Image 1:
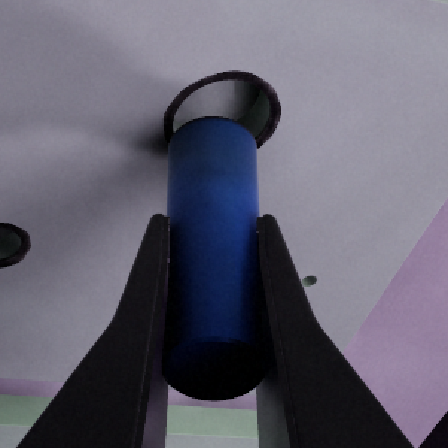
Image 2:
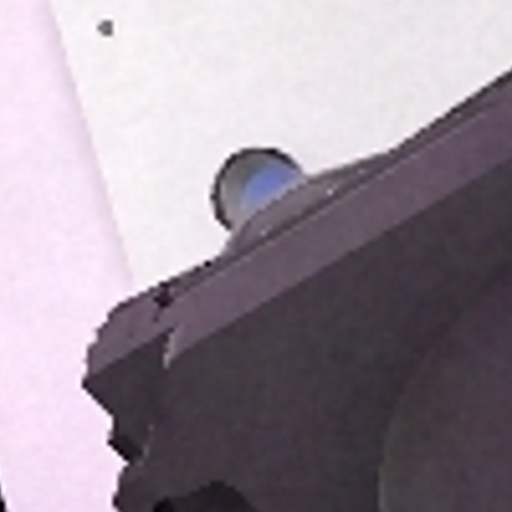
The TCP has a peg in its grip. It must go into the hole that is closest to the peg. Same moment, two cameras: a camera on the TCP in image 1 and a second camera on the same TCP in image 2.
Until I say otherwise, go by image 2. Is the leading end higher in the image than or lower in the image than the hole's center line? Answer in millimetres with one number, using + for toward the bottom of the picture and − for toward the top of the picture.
0

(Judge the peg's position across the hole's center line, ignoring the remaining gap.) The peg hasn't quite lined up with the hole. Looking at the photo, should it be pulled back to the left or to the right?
It should be pulled back to the left.

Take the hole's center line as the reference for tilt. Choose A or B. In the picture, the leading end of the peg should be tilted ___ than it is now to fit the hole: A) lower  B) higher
A

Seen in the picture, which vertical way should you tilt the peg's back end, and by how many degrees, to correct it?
Up, 10°

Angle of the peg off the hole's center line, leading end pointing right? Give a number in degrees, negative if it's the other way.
-7

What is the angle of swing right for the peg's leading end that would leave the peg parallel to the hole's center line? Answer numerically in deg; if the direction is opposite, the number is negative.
7
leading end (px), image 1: (212, 147)
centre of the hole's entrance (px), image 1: (222, 119)
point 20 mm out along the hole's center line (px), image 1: (248, 196)
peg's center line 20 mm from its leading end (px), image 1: (213, 228)
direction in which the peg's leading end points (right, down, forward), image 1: [0.01, -0.73, 0.69]
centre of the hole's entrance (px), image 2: (259, 195)
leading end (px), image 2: (277, 199)
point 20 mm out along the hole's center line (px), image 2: (259, 208)
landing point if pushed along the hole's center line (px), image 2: (277, 197)
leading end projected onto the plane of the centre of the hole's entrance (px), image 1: (208, 133)
